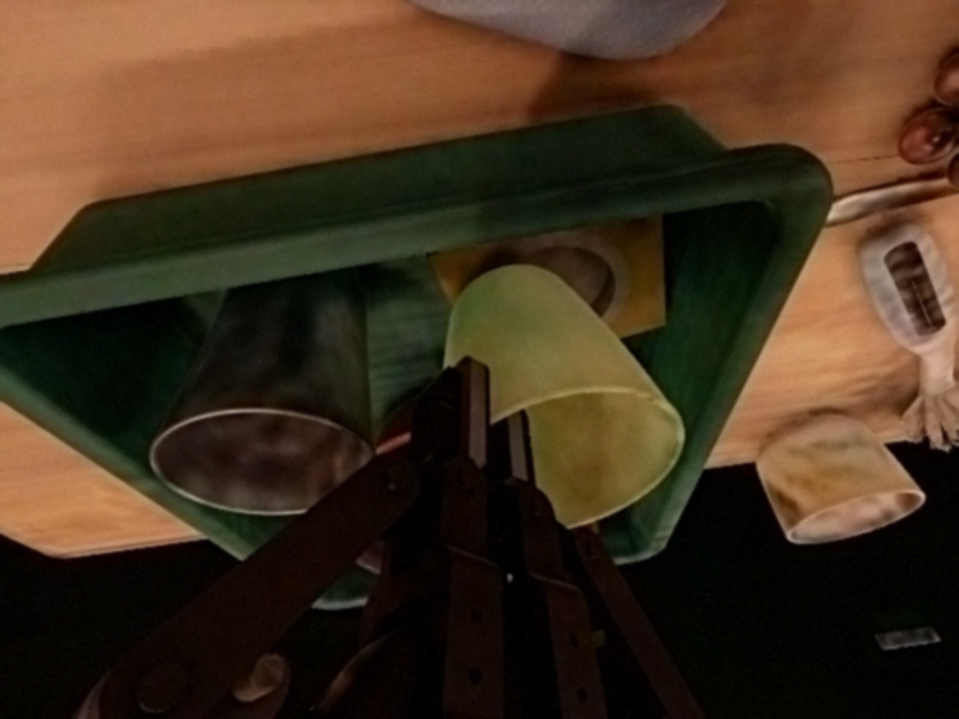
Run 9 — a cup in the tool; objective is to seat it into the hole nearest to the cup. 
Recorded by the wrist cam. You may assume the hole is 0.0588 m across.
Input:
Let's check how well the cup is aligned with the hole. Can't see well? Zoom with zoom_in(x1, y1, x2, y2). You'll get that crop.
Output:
zoom_in(300, 160, 650, 510)
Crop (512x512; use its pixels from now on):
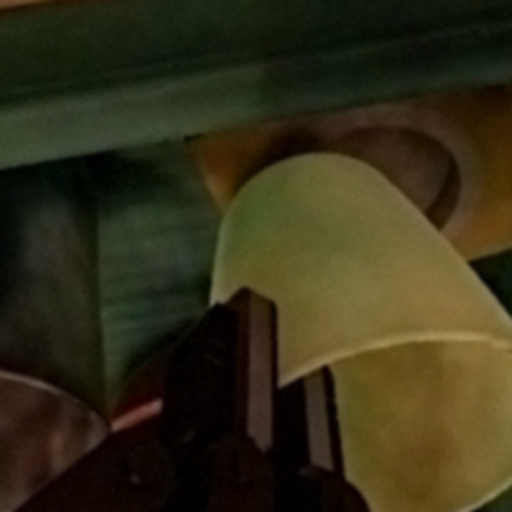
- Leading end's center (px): (307, 226)
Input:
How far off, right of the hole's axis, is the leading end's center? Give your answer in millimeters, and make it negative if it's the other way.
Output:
-18
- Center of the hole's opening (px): (364, 205)
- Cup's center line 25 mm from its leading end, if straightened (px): (322, 288)
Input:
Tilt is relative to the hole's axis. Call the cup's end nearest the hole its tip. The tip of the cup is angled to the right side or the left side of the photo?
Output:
It is angled to the left side.
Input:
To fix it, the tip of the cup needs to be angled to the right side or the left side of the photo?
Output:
It needs to be angled to the right side.
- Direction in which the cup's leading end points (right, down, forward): [-0.16, -0.68, 0.71]
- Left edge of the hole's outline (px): (272, 231)
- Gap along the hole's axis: 5 mm
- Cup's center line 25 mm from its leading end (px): (326, 282)
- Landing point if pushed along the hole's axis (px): (305, 215)
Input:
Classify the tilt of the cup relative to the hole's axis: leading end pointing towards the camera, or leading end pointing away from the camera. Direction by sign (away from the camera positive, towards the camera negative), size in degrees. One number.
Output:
5
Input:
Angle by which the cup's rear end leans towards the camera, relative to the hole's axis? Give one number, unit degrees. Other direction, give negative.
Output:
5
